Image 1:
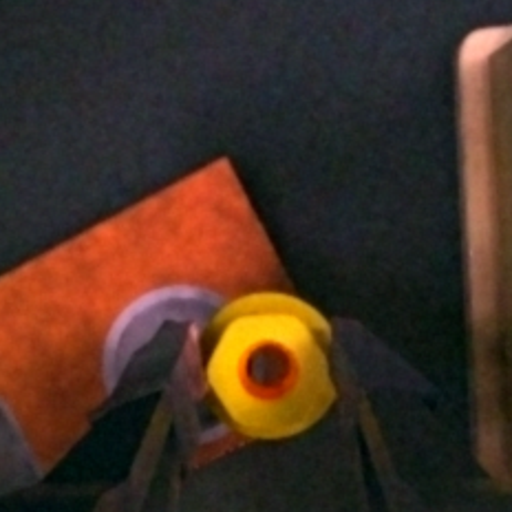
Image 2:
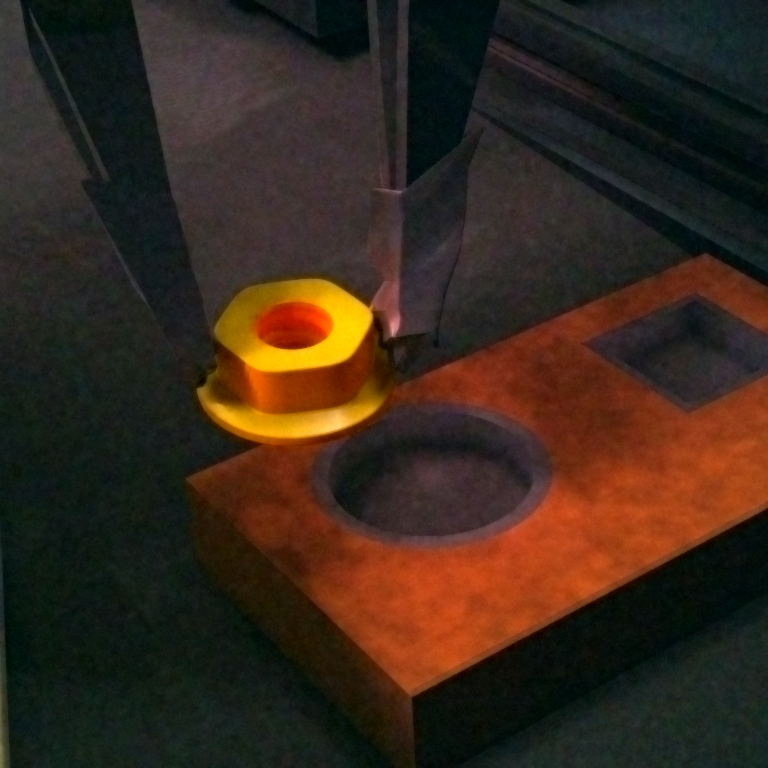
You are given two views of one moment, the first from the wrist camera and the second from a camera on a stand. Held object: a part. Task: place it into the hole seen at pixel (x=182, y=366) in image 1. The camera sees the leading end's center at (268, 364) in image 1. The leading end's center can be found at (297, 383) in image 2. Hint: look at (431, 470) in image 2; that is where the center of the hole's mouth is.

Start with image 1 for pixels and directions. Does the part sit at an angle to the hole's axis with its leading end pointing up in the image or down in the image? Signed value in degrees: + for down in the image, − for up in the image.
5
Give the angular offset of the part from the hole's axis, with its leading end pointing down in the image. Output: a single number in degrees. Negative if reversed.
5
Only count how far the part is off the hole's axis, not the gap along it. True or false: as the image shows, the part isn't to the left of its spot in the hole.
True
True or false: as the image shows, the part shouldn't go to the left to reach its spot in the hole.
False
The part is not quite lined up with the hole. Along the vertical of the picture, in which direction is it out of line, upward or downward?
Upward
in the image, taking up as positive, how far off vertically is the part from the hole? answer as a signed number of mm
+6 mm
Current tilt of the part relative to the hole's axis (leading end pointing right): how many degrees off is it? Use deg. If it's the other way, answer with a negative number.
1
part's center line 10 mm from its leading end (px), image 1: (267, 369)
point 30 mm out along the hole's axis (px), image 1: (169, 389)
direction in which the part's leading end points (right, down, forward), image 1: [0.10, -0.01, 1.00]
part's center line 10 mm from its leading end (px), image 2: (294, 337)
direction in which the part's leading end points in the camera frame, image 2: [0.01, 0.78, 0.63]
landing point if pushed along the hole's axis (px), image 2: (308, 504)
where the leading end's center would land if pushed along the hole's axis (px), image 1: (267, 346)
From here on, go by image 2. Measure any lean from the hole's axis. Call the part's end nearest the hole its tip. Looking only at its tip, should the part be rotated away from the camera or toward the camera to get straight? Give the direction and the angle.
Toward the camera, 5°
